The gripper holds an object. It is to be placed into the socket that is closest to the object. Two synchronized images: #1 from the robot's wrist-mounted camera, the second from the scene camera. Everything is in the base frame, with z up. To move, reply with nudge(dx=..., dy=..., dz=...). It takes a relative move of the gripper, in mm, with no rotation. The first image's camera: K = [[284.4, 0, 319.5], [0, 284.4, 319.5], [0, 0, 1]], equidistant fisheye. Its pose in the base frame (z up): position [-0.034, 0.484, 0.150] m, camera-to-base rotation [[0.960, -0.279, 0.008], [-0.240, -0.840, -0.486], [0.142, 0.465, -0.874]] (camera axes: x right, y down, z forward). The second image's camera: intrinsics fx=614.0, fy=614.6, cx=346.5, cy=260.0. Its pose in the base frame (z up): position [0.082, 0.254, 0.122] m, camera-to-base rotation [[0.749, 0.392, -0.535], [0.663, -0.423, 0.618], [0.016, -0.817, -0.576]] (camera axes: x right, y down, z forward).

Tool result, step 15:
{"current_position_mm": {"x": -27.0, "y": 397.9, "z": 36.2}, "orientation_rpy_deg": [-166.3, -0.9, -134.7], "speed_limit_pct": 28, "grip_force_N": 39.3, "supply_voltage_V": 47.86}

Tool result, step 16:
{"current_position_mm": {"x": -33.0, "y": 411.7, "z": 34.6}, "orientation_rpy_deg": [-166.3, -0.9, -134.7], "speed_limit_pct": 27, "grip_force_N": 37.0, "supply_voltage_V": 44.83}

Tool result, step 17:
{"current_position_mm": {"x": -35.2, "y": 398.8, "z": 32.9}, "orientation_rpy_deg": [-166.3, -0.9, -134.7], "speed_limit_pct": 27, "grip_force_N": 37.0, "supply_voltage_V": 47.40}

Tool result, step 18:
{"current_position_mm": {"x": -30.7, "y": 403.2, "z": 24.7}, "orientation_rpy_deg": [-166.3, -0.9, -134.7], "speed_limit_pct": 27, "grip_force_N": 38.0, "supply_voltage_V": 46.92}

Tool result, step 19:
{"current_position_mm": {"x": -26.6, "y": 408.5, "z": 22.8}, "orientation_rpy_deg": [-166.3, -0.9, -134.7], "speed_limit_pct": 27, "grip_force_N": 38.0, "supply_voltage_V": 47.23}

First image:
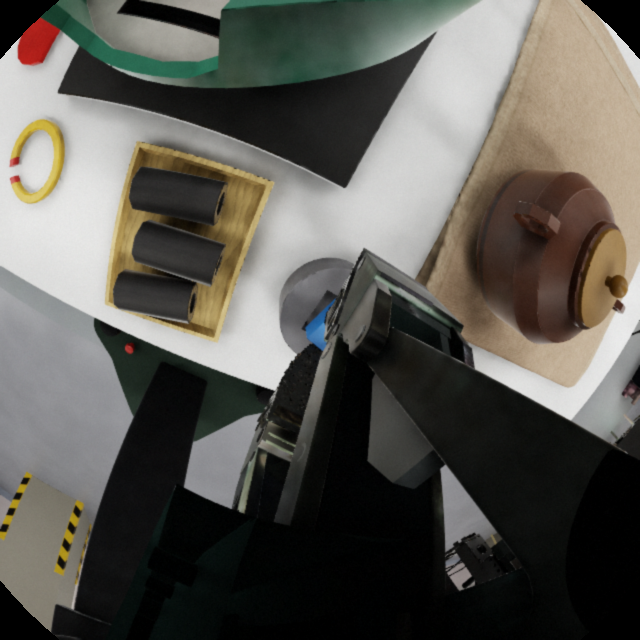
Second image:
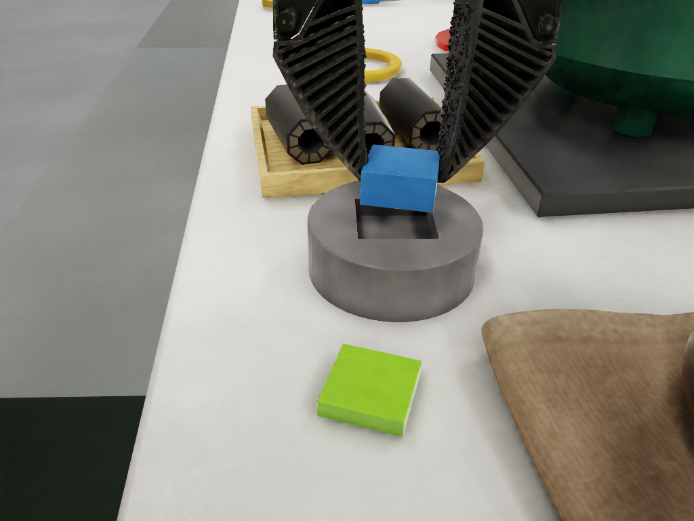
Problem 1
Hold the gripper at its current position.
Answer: nudge(dx=0.0, dy=0.0, dz=0.0)
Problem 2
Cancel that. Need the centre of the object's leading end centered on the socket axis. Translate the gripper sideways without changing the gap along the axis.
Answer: nudge(dx=-0.3, dy=-1.6, dz=0.0)
